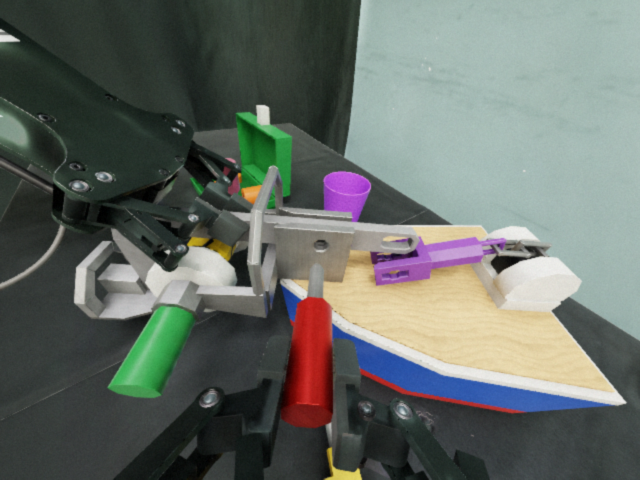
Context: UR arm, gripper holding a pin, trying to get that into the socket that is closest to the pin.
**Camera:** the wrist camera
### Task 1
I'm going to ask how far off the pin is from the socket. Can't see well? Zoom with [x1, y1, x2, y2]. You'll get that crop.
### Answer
[270, 230, 370, 330]
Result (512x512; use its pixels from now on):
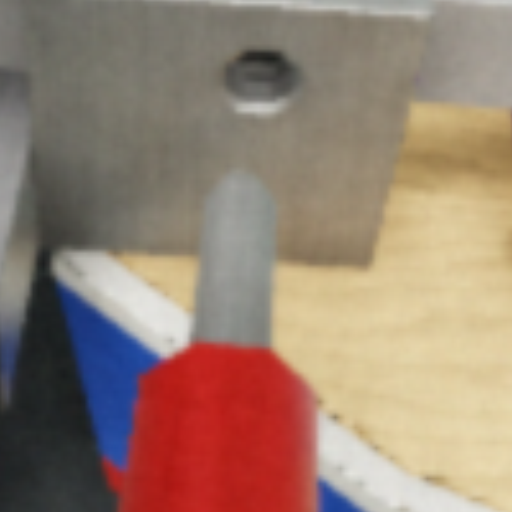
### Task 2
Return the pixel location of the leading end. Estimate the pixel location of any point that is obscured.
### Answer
(241, 184)
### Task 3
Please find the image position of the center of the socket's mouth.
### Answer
(260, 82)
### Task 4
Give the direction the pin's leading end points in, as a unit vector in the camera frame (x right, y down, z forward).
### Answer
[0.03, -0.51, 0.86]
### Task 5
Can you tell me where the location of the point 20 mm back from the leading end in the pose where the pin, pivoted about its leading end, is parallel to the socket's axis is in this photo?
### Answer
(235, 331)
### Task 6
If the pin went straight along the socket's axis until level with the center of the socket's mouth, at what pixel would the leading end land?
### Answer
(246, 81)
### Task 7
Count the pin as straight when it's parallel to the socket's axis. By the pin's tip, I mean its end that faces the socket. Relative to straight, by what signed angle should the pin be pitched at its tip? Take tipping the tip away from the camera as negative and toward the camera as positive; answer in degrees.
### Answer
+12°
